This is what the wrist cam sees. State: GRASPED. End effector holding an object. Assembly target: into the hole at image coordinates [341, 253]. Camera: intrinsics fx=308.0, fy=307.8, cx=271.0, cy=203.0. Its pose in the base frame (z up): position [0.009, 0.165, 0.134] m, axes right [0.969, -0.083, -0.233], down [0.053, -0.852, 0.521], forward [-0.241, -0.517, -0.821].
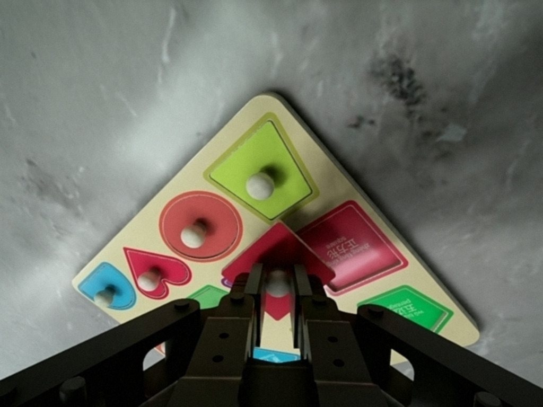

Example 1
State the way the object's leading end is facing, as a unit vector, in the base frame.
[-0.22, -0.19, -0.96]
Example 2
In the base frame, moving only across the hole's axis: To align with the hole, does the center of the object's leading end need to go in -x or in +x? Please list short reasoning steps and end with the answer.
Move right ≈ 30.5 mm, along [0.99, -0.16, 0.00]
Move away from the camera ≈ -7.8 mm, along [-0.16, -0.99, 0.00]
x: 30.5 × 0.99 + -7.8 × -0.16 = 31.4 mm
Answer: +x
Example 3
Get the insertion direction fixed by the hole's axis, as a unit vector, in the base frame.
[0.00, 0.00, -1.00]
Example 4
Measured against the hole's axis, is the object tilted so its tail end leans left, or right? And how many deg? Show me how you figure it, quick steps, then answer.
Leading end at (278, 271)
10 mm back along its center line: (277, 282)
If it were straight, that would be at (273, 285)
The difference has a component of 3.8 px right
At about 2.05 px/mm, that's 3.8 / 2.05 = 1.9 mm
Its tail end leans asin(1.9 / 10) = 11° that way, so its leading end points left
Answer: Right, 11°
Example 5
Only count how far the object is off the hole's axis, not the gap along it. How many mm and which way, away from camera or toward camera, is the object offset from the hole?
7.8 mm away from the camera.
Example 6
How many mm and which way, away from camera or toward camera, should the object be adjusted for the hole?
7.8 mm toward the camera.
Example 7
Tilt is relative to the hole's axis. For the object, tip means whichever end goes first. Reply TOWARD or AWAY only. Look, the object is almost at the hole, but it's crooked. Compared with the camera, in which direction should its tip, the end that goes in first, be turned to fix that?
TOWARD
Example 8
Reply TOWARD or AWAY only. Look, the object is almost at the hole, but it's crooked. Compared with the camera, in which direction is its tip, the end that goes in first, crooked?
AWAY
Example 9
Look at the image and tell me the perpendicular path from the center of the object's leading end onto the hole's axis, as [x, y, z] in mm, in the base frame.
[31.4, 2.9, 0.0]
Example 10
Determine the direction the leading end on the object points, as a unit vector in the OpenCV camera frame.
[0.03, -0.35, 0.94]
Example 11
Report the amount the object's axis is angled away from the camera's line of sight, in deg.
33°
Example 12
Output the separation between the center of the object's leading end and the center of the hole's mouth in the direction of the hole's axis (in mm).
15.0 mm
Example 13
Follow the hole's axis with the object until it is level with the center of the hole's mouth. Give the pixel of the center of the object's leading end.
(283, 252)
